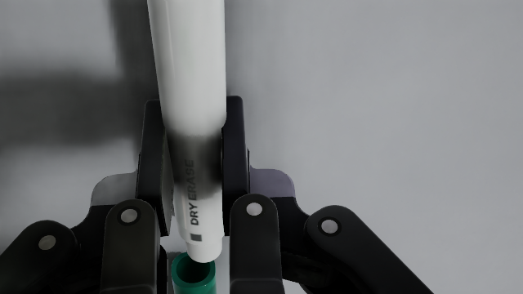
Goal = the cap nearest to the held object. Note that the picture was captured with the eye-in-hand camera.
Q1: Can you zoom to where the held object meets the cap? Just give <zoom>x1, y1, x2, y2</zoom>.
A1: <zoom>110, 114, 290, 294</zoom>
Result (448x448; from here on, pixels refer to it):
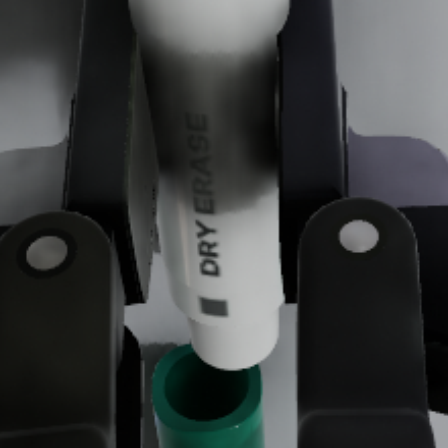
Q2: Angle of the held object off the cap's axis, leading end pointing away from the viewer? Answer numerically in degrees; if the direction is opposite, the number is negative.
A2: -0.1
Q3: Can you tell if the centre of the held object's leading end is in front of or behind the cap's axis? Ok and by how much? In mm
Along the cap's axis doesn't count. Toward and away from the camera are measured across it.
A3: 8 mm in front
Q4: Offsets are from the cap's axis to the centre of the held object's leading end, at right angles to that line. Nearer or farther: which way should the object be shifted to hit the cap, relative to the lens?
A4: Farther
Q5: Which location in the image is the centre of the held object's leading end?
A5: (234,336)
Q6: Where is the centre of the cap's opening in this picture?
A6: (206,384)
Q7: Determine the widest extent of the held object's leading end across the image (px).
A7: 89
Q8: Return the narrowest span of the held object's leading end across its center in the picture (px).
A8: 72
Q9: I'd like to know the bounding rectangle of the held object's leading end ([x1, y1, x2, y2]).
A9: [190, 301, 278, 373]
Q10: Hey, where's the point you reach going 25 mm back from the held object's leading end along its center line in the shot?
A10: (226,227)
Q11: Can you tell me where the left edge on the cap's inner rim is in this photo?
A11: (163,389)
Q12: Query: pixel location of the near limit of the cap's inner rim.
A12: (209,421)
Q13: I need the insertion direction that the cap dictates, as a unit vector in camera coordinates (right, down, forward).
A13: [-0.03, 0.73, 0.68]
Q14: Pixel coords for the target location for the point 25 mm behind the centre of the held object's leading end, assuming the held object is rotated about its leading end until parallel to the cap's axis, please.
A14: (226,227)
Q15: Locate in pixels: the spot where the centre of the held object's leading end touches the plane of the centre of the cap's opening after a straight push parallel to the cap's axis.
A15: (241,422)
